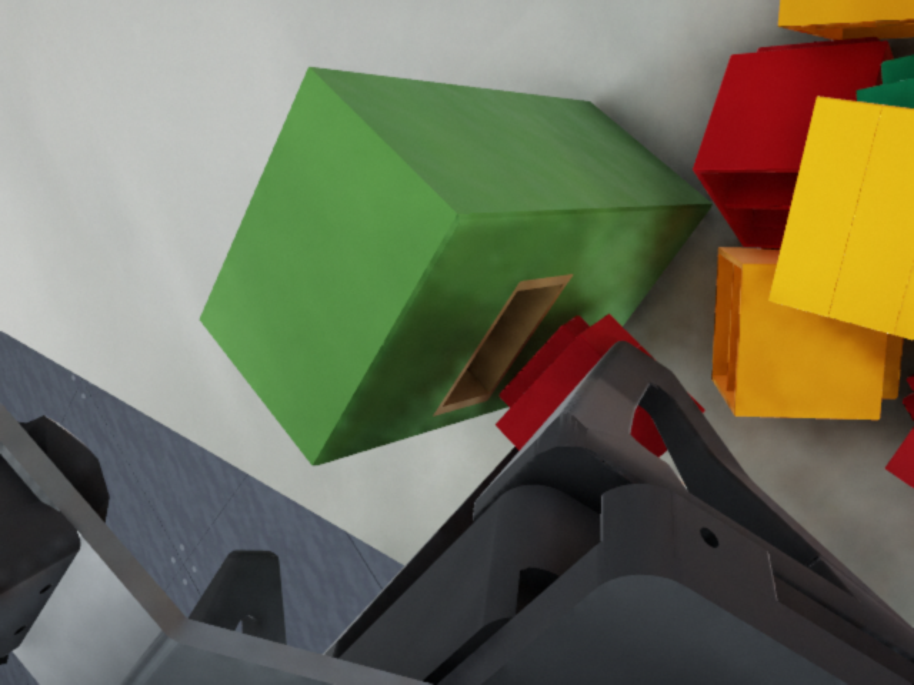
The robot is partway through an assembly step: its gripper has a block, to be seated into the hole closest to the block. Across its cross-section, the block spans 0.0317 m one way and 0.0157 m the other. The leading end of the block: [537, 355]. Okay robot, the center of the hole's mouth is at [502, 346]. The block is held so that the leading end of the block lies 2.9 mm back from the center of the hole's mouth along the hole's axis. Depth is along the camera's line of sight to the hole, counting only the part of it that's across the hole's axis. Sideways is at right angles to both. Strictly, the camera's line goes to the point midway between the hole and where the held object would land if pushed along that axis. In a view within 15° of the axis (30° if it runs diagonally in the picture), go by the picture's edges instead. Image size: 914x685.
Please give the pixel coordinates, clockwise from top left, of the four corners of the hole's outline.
[517, 291], [563, 284], [489, 393], [442, 406]
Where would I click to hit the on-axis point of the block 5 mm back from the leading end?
[552, 371]
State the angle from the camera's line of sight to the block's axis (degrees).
83.9 degrees
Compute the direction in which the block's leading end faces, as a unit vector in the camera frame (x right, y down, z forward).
[-0.68, -0.71, 0.17]
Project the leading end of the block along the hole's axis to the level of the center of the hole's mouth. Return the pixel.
[528, 346]
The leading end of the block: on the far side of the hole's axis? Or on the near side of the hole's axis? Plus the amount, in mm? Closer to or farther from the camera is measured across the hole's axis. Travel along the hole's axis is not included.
Far side, 10.9 mm
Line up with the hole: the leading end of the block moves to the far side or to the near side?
Near side
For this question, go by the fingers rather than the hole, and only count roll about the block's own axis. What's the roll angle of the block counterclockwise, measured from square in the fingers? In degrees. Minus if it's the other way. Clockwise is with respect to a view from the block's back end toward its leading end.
+3.6
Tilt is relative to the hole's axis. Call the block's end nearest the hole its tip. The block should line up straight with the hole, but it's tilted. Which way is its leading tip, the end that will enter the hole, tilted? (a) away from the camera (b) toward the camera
b
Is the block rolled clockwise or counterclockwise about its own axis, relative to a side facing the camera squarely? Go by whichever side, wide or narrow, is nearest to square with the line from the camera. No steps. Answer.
Counterclockwise
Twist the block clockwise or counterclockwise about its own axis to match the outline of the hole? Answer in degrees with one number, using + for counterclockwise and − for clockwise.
-2.1
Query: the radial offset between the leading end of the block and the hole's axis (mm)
11.6 mm
